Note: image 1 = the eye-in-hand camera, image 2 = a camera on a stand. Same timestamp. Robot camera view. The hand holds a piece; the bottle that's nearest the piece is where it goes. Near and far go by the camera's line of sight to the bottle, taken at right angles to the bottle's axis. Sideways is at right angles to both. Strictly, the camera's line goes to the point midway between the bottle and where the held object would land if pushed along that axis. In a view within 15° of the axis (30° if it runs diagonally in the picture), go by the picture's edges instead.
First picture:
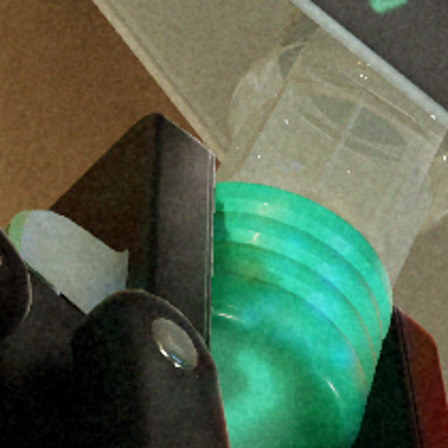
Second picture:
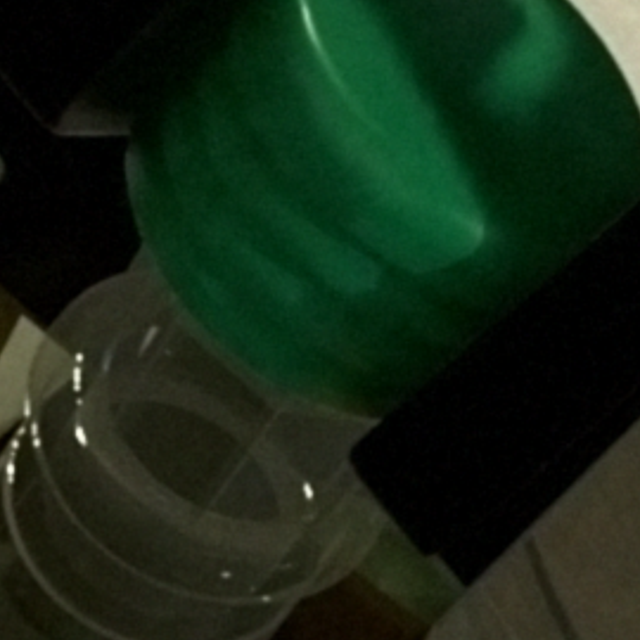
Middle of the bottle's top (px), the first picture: (293, 248)
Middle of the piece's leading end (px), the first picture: (262, 272)
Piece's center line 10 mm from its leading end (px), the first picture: (237, 349)
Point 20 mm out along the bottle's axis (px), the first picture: (217, 397)
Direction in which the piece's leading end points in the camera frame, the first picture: [0.25, -0.68, 0.69]
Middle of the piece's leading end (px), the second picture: (318, 238)
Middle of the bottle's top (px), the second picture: (316, 287)
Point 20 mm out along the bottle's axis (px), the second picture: (468, 67)
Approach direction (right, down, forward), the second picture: [-0.47, 0.60, 0.64]
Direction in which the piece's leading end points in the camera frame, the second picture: [-0.58, 0.56, 0.60]
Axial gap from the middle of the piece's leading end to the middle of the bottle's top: 4 mm
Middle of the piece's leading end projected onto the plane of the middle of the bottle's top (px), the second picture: (290, 279)
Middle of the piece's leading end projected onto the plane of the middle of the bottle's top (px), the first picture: (277, 243)
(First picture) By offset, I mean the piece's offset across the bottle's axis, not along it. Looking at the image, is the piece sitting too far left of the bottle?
Yes
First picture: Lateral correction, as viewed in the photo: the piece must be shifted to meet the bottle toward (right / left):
Right
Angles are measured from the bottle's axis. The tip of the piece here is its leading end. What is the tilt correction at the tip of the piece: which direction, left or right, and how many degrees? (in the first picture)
Right, 7°
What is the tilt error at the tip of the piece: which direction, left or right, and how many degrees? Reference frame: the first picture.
Left, 7°
